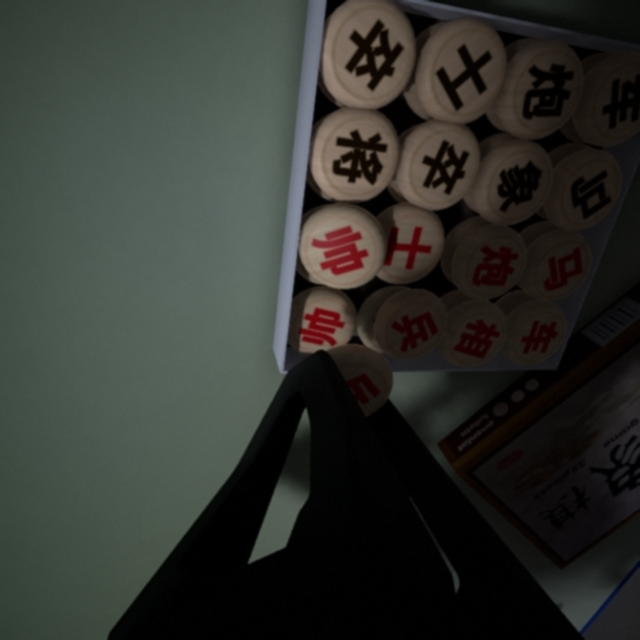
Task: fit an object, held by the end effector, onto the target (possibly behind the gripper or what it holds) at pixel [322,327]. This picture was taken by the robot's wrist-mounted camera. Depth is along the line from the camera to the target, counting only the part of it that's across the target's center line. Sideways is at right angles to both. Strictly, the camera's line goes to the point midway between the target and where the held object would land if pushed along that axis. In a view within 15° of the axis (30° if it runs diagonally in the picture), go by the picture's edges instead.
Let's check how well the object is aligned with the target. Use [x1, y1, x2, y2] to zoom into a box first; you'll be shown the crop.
[270, 250, 460, 440]
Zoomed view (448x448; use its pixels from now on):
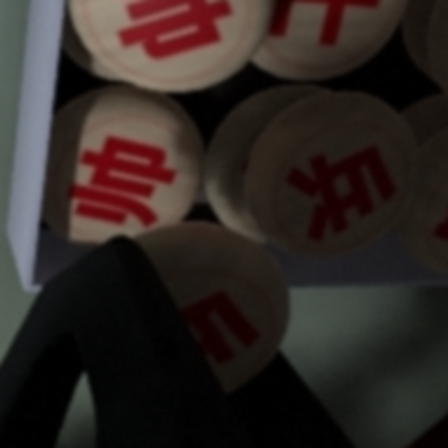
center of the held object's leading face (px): (178, 294)
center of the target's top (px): (123, 182)
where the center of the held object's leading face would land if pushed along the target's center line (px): (129, 195)
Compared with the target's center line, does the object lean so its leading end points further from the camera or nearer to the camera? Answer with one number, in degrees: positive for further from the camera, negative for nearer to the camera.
-4
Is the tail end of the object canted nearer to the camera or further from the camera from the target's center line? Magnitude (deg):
4° further
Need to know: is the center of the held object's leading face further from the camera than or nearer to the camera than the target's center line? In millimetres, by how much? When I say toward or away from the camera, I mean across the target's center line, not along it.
2.5 mm further
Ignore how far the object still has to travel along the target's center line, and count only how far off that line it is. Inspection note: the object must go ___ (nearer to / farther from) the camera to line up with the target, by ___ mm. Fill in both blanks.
Nearer to, 2.5 mm
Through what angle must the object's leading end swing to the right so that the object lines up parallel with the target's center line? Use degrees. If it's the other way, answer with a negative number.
-9
